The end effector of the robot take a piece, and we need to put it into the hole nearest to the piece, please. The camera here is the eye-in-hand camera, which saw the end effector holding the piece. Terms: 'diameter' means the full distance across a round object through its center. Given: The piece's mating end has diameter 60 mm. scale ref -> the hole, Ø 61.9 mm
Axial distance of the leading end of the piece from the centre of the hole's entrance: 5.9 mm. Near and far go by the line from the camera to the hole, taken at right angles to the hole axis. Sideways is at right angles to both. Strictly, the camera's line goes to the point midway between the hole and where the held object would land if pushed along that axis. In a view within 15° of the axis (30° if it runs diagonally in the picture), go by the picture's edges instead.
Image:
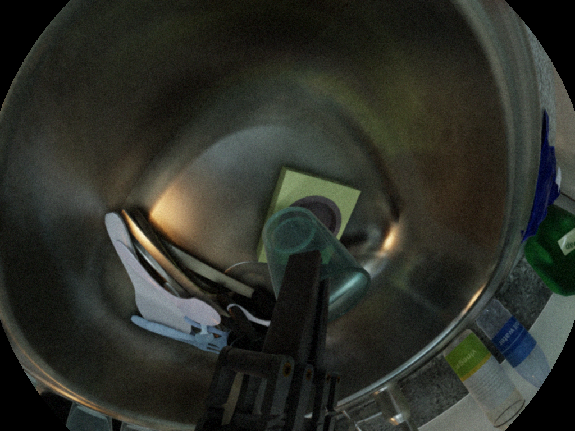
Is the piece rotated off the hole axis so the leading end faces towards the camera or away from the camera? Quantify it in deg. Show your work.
If it were straight, the piece would be seen about 34° from end-on
It's seen about 42° from end-on
Its back end leans 42 - 34 = 8° away from the camera, so its leading end points towards the camera
Answer: 8° towards

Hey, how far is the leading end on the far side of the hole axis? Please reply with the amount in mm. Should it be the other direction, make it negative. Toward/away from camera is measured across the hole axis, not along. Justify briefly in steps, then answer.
Leading end at (289, 230), hole at (310, 227)
Gap along the axis ≈ 5.9 mm
Pushed straight in, it lands at (288, 227)
Its miss has a component of 12.1 px towards the camera
Scale that way ≈ 0.77 px/mm
Offset = 12.1 / 0.77 = 15.7 mm
Answer: -15.7
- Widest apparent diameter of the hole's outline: 57 px
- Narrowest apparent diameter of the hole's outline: 46 px
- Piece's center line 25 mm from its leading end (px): (298, 245)
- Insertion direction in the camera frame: [-0.25, -0.44, 0.86]
